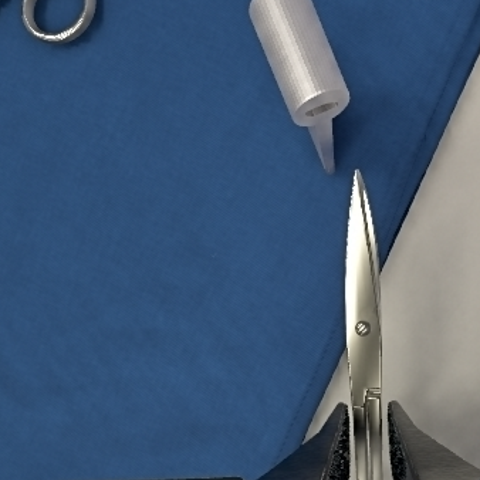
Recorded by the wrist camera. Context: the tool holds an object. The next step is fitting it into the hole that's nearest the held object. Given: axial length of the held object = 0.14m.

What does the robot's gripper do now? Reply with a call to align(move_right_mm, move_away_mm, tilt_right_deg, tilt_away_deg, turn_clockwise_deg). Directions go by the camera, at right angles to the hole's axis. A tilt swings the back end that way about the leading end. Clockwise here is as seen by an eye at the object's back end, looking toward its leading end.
align(-2.9, -0.5, 21, -11, 0)
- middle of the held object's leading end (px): (357, 169)
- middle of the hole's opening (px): (321, 109)
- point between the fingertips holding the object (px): (366, 399)
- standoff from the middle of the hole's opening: 0.0194 m
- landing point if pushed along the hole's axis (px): (331, 105)
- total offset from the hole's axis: 0.0030 m
